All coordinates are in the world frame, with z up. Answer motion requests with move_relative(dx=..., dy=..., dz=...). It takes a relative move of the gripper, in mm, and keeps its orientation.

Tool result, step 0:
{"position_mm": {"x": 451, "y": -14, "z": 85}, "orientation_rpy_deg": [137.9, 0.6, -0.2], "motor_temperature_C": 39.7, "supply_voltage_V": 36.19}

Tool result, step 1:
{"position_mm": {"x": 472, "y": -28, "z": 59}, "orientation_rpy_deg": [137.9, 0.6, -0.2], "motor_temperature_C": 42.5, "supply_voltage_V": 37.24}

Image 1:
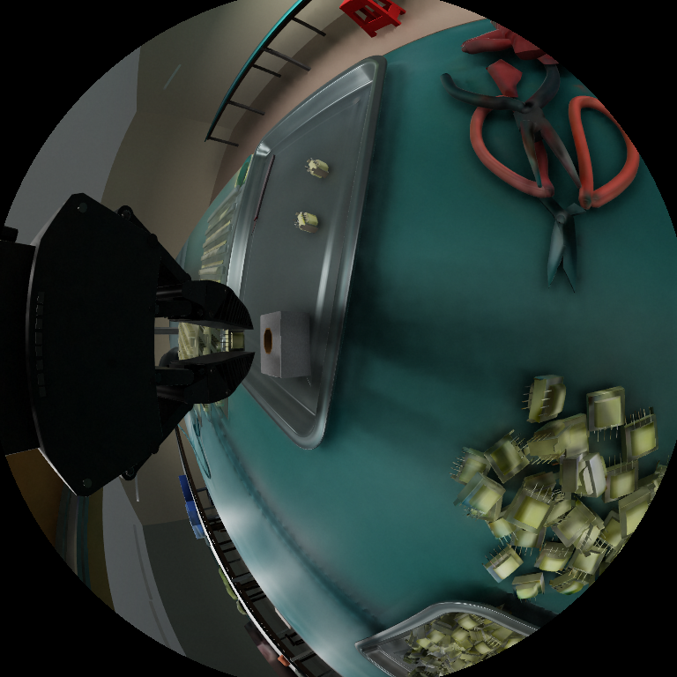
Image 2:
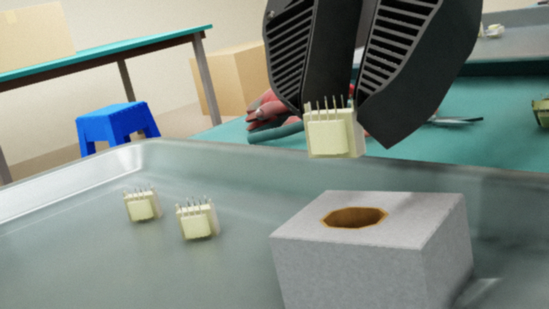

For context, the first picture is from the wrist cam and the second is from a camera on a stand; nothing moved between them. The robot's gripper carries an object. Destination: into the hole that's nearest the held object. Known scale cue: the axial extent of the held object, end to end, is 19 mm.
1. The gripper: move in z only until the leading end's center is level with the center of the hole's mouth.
move_relative(dx=0, dy=0, dz=-22)

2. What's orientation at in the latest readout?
[137.9, 0.6, -0.2]

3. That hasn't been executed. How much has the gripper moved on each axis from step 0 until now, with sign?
{"x": 21, "y": -14, "z": -26}

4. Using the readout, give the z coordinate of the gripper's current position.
59 mm
